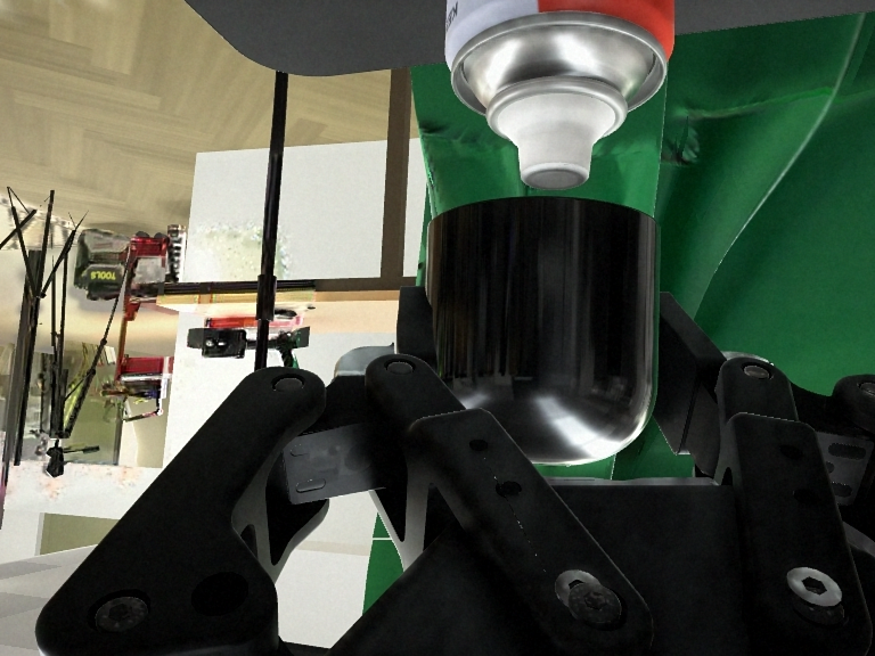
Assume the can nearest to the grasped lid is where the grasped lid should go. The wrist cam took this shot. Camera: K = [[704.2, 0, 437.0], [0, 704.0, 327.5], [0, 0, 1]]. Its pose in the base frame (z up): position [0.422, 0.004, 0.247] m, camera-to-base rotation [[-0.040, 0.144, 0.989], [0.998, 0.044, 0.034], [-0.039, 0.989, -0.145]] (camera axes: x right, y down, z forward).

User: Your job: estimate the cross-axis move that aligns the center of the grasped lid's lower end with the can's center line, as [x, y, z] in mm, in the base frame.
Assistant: [-4.2, 2.1, 0.0]

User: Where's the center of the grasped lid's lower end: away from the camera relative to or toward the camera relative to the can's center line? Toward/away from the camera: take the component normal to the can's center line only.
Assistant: away

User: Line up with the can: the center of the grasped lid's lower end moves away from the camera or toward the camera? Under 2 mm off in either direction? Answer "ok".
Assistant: toward

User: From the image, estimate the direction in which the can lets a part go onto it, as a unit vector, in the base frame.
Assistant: [0.00, 0.00, -1.00]

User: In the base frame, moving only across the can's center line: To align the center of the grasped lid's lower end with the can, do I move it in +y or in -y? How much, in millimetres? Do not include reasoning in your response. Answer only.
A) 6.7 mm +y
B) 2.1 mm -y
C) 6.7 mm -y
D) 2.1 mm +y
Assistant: D

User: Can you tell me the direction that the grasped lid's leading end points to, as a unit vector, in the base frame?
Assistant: [0.00, 0.01, -1.00]
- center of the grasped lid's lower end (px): (541, 233)
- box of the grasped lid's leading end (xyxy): [427, 195, 660, 261]
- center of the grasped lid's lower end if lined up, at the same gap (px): (553, 228)
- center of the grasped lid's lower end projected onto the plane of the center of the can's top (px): (542, 186)
